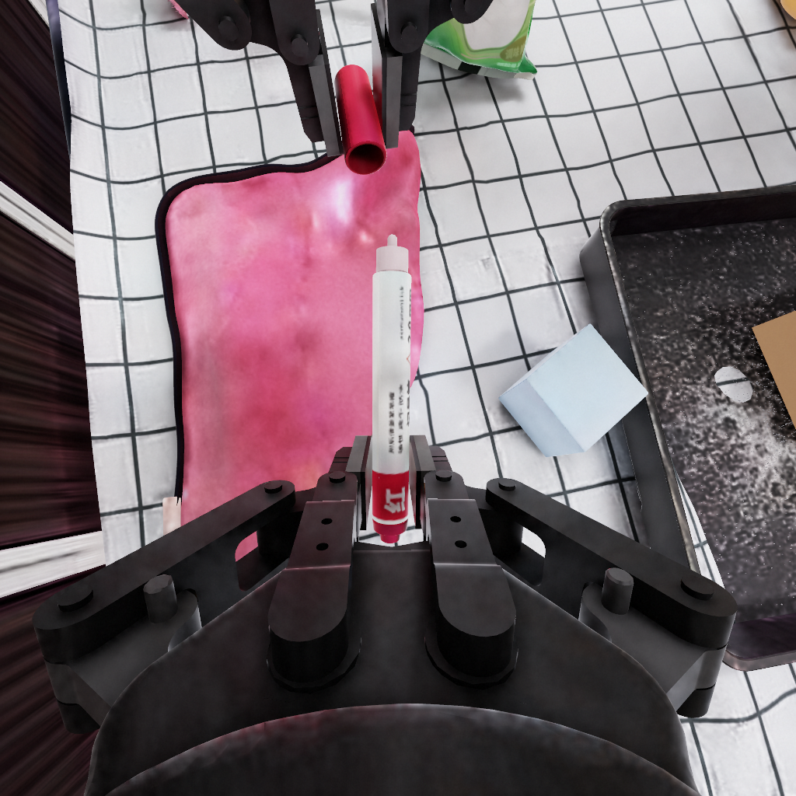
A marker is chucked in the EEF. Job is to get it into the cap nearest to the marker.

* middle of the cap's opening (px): (366, 159)
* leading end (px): (392, 234)
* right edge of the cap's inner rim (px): (383, 155)
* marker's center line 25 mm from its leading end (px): (391, 300)
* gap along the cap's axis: 30 mm
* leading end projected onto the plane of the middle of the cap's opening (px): (379, 167)
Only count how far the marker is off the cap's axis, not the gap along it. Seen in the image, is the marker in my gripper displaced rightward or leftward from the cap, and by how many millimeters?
Rightward, 5 mm
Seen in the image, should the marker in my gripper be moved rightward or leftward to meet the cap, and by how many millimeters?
Leftward, 5 mm
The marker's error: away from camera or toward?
Away from the camera.
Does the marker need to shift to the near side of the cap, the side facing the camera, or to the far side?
near
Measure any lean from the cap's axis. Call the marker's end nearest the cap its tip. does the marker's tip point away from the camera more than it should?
no
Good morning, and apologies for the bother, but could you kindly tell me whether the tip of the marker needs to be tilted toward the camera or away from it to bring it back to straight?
Away
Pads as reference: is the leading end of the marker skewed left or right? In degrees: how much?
1° right
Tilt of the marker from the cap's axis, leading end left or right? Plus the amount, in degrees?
12° right
